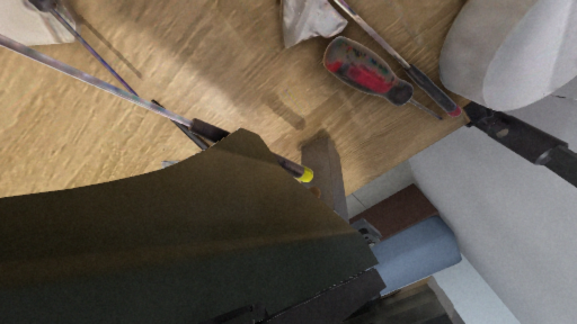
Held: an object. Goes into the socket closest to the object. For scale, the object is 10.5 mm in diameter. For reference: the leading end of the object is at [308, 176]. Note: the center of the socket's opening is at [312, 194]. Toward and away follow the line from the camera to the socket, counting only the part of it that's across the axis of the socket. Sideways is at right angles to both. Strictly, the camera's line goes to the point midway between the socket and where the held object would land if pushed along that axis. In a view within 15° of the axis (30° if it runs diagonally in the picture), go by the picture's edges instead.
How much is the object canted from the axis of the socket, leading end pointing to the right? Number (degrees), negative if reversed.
15
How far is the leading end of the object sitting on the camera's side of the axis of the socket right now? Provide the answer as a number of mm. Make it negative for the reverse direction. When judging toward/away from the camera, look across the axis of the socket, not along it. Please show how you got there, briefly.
Leading end at [308, 176], socket at [312, 194]
Gap along the axis ≈ 12.2 mm
Pushed straight in, it lands at [316, 183]
Its miss has a component of 4.6 px further from the camera
Scale that way ≈ 1.04 px/mm
Offset = 4.6 / 1.04 = 4.4 mm
Final answer: -4.4
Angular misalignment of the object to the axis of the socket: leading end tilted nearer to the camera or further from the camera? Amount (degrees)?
further, 2°
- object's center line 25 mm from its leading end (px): [285, 165]
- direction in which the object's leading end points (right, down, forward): [0.68, 0.32, 0.66]
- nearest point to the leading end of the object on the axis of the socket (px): [304, 187]
